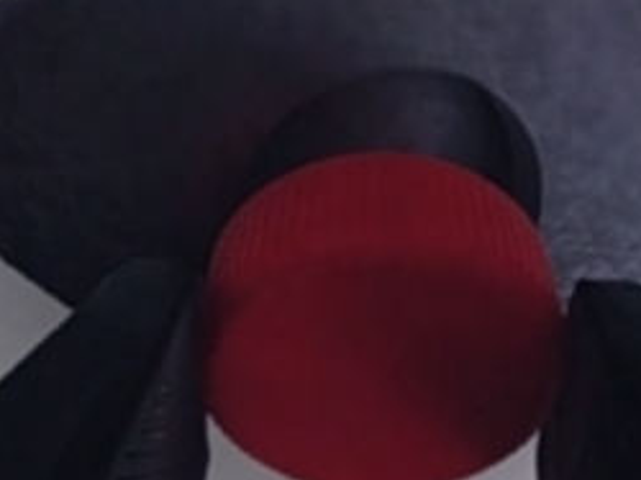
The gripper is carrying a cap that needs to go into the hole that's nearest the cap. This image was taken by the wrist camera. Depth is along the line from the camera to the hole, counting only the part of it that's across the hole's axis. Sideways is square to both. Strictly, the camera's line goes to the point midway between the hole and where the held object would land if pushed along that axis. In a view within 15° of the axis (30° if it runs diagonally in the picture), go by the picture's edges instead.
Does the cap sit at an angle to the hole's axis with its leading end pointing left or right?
Right
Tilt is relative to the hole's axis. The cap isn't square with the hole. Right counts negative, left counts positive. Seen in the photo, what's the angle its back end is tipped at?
17°
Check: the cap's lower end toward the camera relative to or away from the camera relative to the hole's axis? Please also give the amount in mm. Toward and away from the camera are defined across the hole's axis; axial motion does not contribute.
2.0 mm away
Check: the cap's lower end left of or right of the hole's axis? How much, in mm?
4.8 mm left
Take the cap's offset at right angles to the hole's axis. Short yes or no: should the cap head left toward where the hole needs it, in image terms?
No
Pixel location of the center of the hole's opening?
(394, 224)
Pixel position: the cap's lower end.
(379, 299)
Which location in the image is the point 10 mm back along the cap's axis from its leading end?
(381, 377)
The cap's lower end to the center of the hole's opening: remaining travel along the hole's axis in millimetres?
6.2 mm
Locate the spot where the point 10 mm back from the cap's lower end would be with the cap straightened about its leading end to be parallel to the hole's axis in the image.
(416, 362)
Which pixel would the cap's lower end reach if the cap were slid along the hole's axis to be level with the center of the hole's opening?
(360, 265)
